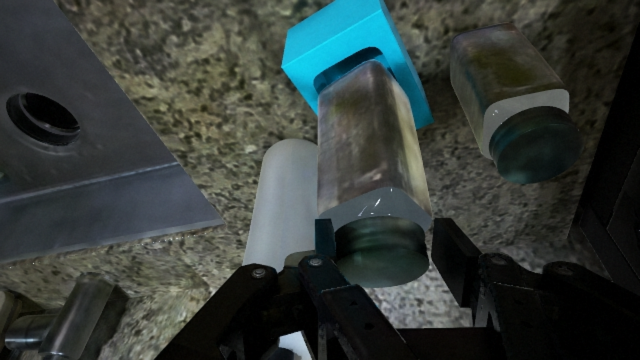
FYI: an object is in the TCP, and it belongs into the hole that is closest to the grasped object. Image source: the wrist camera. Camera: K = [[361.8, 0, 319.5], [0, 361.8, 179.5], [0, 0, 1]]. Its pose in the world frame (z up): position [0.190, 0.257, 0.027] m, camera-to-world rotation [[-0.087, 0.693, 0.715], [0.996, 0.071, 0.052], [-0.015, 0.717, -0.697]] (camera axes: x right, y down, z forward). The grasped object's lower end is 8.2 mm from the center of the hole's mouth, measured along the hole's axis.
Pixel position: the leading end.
(363, 96)
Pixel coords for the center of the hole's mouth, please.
(358, 90)
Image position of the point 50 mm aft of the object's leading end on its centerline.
(371, 156)
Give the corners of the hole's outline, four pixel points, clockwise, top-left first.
(307, 79), (376, 40), (407, 100), (343, 130)
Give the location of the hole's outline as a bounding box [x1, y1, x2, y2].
[307, 40, 407, 130]
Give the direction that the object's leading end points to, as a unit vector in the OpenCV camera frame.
[-0.02, -0.80, 0.60]
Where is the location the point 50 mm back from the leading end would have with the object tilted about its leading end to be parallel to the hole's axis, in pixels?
(369, 148)
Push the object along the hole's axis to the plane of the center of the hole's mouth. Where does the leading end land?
(362, 89)
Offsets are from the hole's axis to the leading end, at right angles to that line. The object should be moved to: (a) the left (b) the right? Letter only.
a
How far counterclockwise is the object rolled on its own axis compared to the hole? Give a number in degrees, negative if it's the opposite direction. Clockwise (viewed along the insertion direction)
8
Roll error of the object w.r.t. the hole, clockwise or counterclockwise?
Counterclockwise
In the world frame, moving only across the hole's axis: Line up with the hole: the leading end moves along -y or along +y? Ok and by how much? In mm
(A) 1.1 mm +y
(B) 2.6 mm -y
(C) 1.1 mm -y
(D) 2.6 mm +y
B
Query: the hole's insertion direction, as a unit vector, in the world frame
[0.00, 0.00, -1.00]
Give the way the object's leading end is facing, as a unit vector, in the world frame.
[-0.12, -0.04, -0.99]
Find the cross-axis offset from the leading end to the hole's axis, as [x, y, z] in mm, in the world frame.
[0.6, -2.6, 0.0]
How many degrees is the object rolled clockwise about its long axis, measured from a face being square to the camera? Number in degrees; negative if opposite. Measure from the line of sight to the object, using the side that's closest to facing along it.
-28
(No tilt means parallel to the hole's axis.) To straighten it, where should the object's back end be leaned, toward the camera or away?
It should be leaned toward the camera.
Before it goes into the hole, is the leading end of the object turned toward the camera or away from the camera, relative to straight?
toward
